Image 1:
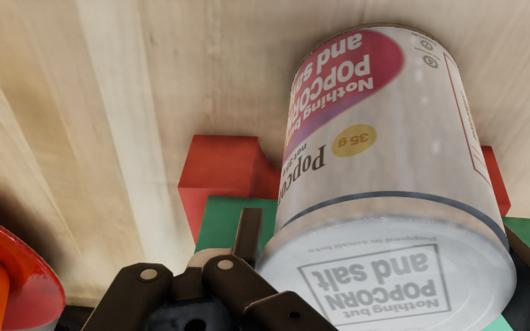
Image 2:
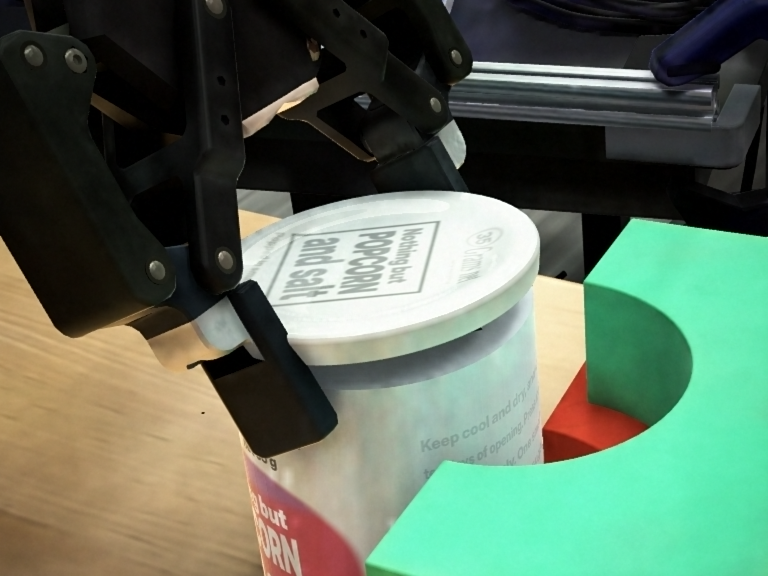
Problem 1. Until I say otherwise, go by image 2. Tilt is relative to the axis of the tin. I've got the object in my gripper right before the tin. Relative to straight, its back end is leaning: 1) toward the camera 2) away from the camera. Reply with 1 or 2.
2
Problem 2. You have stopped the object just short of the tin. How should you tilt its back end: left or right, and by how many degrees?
Right, 4°
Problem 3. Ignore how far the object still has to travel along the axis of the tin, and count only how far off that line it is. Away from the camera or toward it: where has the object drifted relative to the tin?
Toward it
